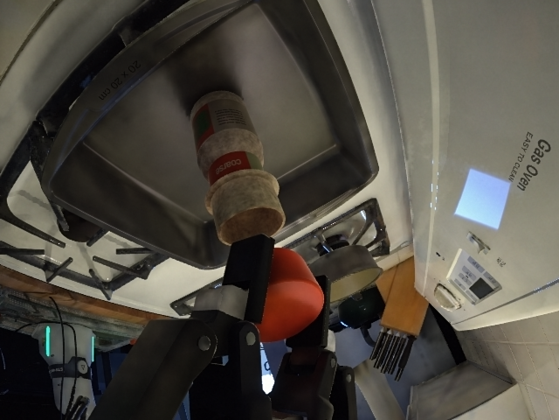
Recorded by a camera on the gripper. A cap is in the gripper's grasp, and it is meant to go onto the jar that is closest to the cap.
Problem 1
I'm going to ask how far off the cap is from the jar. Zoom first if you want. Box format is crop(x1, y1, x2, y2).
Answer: crop(170, 180, 360, 370)
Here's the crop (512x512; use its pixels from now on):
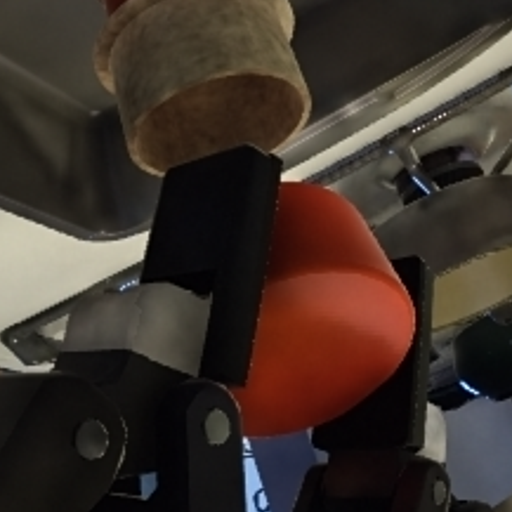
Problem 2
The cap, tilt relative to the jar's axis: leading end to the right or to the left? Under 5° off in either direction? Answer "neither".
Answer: neither
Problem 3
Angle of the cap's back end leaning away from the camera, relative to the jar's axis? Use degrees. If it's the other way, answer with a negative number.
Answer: -24
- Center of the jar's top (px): (221,130)
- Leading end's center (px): (259,274)
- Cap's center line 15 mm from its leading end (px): (283,331)
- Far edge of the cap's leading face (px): (284,342)
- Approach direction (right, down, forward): [-0.29, -0.79, 0.55]
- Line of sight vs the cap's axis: 46°
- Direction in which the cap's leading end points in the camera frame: [-0.31, -0.48, 0.82]
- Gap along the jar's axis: 31.1 mm
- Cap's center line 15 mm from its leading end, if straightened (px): (282,348)
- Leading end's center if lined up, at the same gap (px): (262,268)
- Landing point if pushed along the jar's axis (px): (218,136)
